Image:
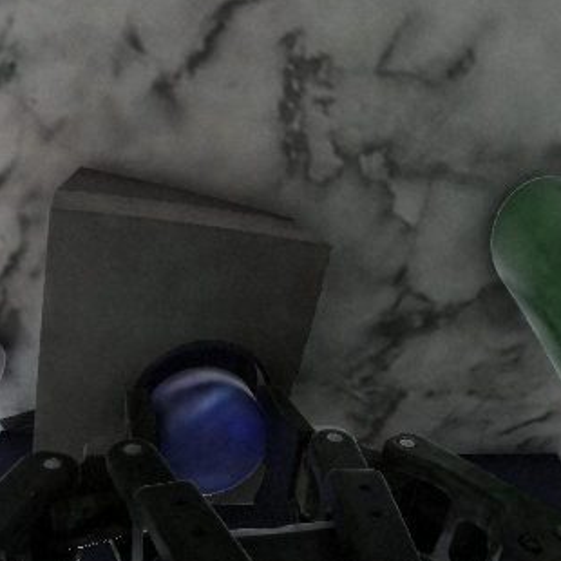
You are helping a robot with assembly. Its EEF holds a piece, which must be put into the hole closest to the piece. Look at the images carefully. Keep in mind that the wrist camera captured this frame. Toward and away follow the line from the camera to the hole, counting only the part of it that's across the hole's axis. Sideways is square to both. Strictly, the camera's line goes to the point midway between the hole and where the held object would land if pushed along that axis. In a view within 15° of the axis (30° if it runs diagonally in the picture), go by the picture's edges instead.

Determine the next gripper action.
Tilt the piece's back end 5 degrees farther from the camera, pivoting on its leading end. Shift the piece 2.4 mm right and 3.1 mm closer to the camera. Then guide it straight in.
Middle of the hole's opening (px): (201, 405)
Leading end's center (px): (198, 420)
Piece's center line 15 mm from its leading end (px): (207, 444)
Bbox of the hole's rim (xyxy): [135, 345, 265, 459]
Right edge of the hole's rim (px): (265, 383)
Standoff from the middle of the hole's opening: 3.0 mm
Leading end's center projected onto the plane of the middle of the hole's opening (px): (197, 415)
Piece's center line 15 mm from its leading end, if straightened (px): (207, 448)
